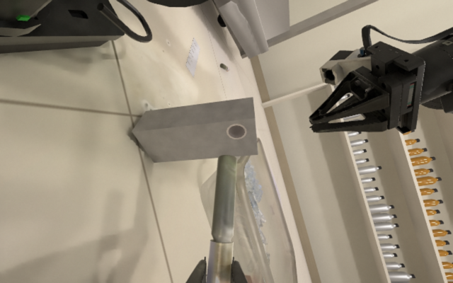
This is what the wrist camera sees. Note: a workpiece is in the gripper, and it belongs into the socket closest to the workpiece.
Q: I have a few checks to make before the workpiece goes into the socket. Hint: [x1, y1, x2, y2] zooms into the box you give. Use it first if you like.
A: [150, 110, 300, 260]
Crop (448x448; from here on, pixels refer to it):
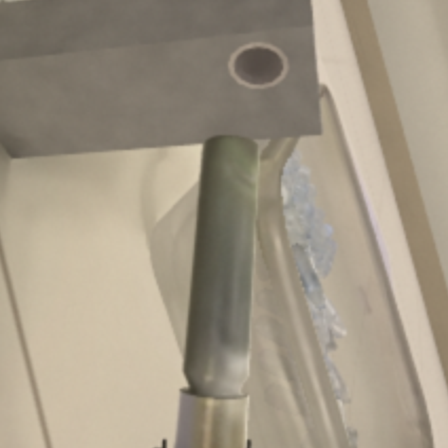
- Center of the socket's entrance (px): (258, 66)
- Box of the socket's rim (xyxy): [233, 47, 283, 84]
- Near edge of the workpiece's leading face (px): (230, 134)

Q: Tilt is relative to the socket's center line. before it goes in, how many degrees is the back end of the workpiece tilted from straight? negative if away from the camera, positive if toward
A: -25.2°

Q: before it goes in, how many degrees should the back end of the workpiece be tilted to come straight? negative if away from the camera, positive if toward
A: +25.2°
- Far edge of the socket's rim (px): (257, 84)
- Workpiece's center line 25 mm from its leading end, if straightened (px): (225, 228)

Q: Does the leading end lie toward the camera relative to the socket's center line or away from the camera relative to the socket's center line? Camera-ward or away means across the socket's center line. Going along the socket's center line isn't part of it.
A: Toward

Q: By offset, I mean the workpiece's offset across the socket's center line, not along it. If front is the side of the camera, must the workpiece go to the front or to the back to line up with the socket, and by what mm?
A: To the back, 5 mm.
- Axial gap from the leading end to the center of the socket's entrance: 35 mm
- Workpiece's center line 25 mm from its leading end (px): (224, 244)
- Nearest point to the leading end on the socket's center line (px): (256, 155)
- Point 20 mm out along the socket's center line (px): (257, 112)
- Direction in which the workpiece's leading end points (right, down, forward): [0.07, -0.93, 0.36]
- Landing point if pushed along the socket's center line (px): (237, 54)
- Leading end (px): (231, 142)
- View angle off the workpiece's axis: 74.1 deg
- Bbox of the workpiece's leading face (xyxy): [203, 134, 259, 150]

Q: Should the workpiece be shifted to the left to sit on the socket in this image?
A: No

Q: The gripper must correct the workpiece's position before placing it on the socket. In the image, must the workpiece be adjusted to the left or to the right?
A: To the right
